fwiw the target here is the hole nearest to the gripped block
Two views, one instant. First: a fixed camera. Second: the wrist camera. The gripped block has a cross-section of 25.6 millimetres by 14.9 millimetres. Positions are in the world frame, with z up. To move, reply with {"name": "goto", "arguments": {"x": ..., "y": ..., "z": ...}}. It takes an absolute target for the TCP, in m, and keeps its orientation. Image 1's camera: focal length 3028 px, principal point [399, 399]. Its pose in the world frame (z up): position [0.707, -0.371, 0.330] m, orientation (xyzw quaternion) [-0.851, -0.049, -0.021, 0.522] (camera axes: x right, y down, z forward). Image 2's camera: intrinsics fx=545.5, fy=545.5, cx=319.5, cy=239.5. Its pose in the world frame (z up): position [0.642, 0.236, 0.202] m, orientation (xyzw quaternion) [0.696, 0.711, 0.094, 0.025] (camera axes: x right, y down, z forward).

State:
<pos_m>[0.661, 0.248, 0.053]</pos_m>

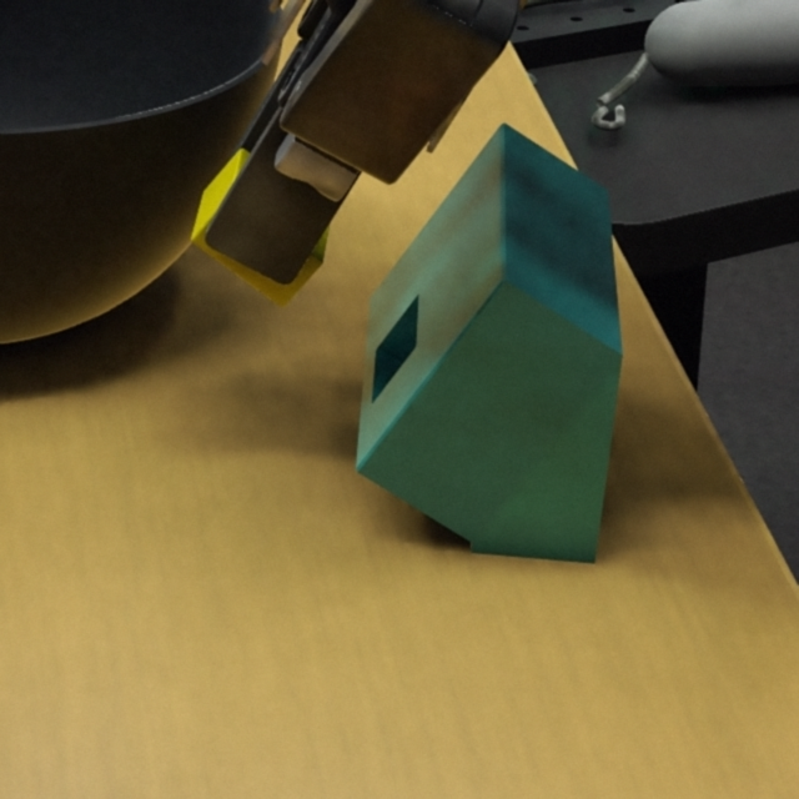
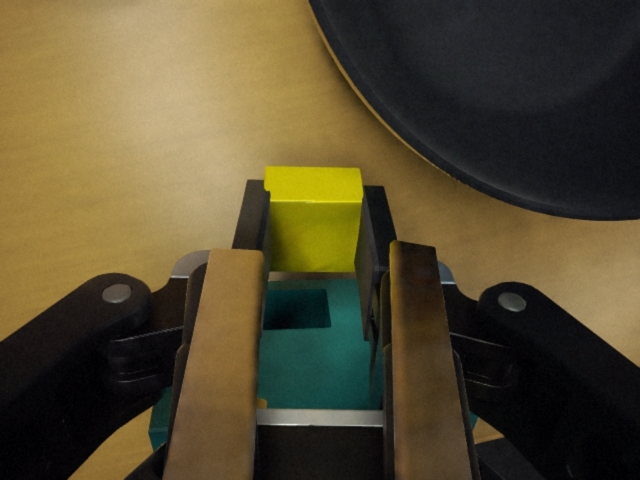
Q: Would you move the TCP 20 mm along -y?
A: {"name": "goto", "arguments": {"x": 0.661, "y": 0.228, "z": 0.053}}
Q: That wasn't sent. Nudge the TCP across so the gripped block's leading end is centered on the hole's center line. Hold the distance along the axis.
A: {"name": "goto", "arguments": {"x": 0.659, "y": 0.241, "z": 0.050}}
